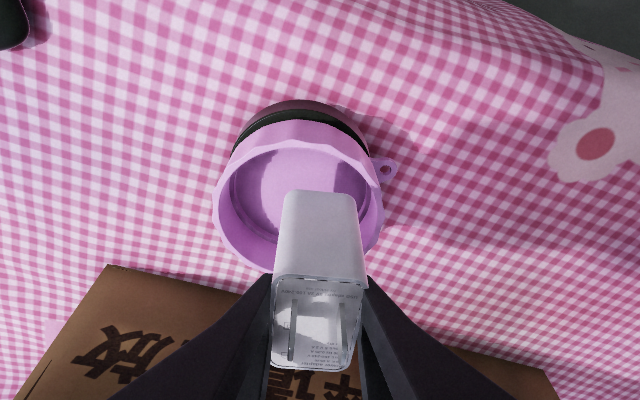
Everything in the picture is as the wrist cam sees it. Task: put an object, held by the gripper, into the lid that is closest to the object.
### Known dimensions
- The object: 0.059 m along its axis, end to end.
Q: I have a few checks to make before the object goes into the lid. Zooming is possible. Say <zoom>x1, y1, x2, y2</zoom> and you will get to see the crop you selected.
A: <zoom>190, 20, 570, 400</zoom>
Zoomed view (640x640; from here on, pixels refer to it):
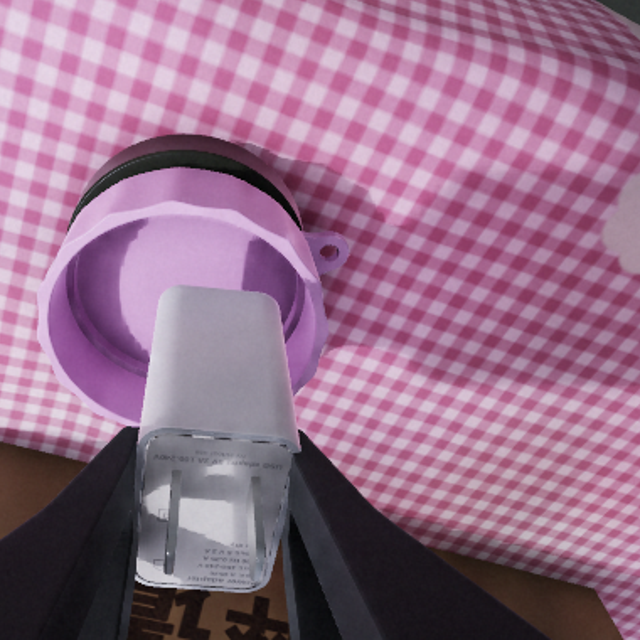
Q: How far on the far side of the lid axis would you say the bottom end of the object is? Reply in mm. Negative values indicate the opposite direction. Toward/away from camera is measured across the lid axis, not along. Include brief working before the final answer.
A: Leading end at (211, 360), lid at (182, 334)
Gap along the axis ≈ 7.7 mm
Pushed straight in, it lands at (212, 340)
Its miss has a component of 3.9 px to the far side
Scale that way ≈ 3.39 px/mm
Offset = 3.9 / 3.39 = 1.2 mm
Answer: 1.2
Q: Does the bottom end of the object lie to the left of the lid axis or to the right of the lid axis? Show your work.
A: Leading end at (211, 360), lid at (182, 334)
Gap along the axis ≈ 7.7 mm
Pushed straight in, it lands at (212, 340)
Its miss has a component of 29.8 px right
Scale that way ≈ 4.22 px/mm
Offset = 29.8 / 4.22 = 7.1 mm
Answer: right
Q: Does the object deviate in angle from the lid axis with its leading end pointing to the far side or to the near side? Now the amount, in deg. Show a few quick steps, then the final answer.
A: Leading end at (211, 360)
50 mm back along its center line: (208, 551)
If it were straight, that would be at (206, 554)
The difference has a component of 3.9 px to the near side
At about 3.82 px/mm, that's 3.9 / 3.82 = 1.0 mm
Its back end leans asin(1.0 / 50) = 1° that way, so its leading end points to the far side
Answer: far side, 1°
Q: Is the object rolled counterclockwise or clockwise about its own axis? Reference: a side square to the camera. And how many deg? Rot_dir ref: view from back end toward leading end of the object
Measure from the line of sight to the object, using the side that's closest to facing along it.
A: clockwise, 6°
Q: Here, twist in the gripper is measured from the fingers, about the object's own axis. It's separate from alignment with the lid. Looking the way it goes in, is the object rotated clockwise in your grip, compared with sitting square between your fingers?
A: Yes
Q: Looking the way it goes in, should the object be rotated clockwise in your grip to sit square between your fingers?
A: No
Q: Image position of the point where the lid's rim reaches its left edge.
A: (48, 327)
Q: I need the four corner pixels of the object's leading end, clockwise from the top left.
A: (160, 279), (282, 291), (254, 430), (149, 421)
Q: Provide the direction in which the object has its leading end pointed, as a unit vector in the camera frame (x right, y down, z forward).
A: [0.00, -0.54, 0.84]
